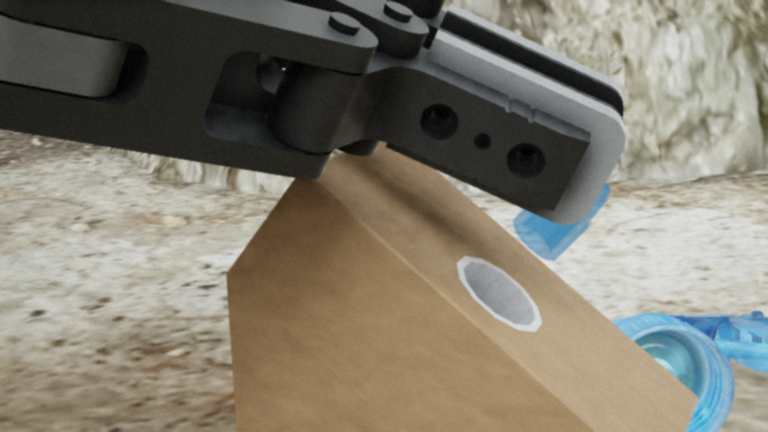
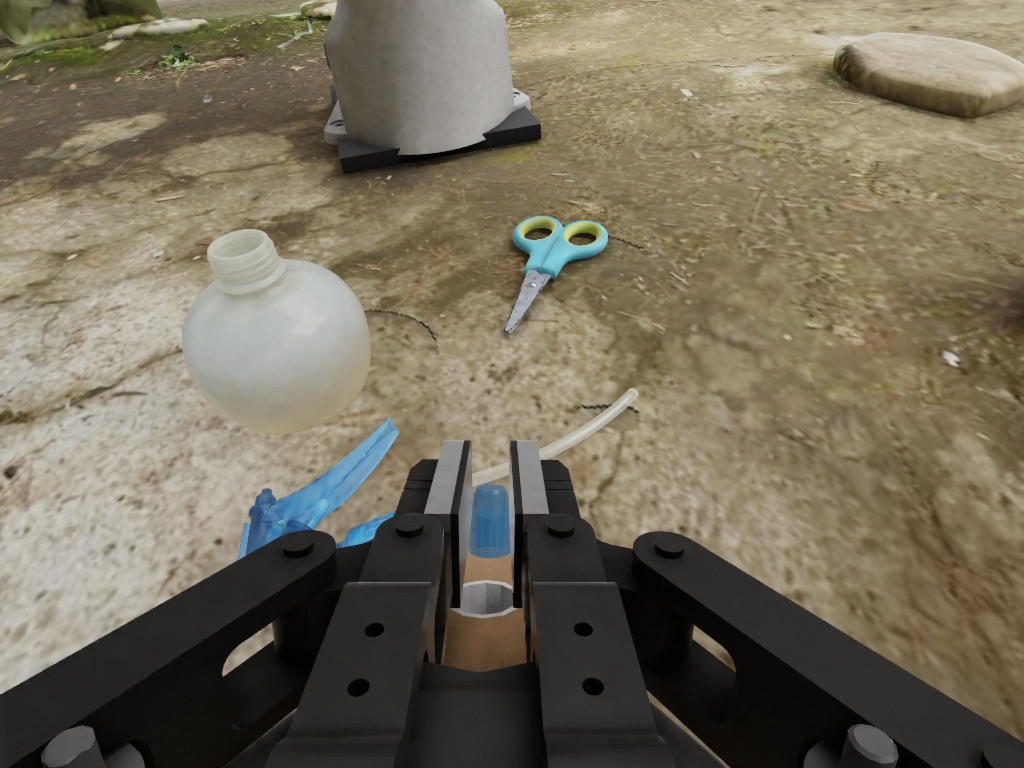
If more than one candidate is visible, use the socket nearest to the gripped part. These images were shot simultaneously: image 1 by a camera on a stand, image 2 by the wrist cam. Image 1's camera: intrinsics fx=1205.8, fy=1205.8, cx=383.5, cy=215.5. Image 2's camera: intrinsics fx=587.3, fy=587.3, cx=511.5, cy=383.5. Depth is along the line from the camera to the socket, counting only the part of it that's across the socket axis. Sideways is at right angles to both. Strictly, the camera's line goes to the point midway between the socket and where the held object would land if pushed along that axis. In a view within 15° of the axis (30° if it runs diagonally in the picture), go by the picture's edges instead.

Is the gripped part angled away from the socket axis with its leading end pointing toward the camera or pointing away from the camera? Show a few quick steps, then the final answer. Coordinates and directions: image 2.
Leading end at [490, 551]
10 mm back along its center line: [490, 513]
If it were straight, that would be at [489, 514]
The difference has a component of 1.0 px away from the camera
At about 1.34 px/mm, that's 1.0 / 1.34 = 0.7 mm
Its rear end leans asin(0.7 / 10) = 4° that way, so its leading end points toward the camera
Answer: Toward
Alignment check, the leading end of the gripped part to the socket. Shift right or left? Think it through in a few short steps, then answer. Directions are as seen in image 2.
Leading end at [490, 551], socket at [484, 597]
Gap along the axis ≈ 13.9 mm
Pushed straight in, it lands at [490, 601]
Its miss has a component of 5.9 px right
Scale that way ≈ 3.76 px/mm
Offset = 5.9 / 3.76 = 1.6 mm
Answer: Left
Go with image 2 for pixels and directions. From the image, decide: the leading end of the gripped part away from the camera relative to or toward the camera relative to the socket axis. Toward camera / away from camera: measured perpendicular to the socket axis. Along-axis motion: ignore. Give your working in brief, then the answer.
Image 2: leading end at [490, 551], socket at [484, 597]
Image 1: leading end at [534, 239], socket at [499, 293]
Let g be the gap along the axis, d the offset away from image 2's camera, and s the offset to the right in image 2
s ≈ 1.6 mm
In image 2 it looks 11.4 mm out along the axis: 0.89 g + 0.46 d = 11.4
In image 1 it looks -1.6 mm across the axis (right is positive): 0.97 d + 0.26 s = -1.6
Solving: g = 13.9 mm, d = -2.1 mm
Answer: Toward
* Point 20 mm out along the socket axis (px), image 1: [562, 219]
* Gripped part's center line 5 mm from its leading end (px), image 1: [551, 222]
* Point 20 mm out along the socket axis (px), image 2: [484, 526]
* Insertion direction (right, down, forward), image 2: [0.00, 0.99, 0.13]
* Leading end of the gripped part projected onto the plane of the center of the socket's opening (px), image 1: [490, 291]
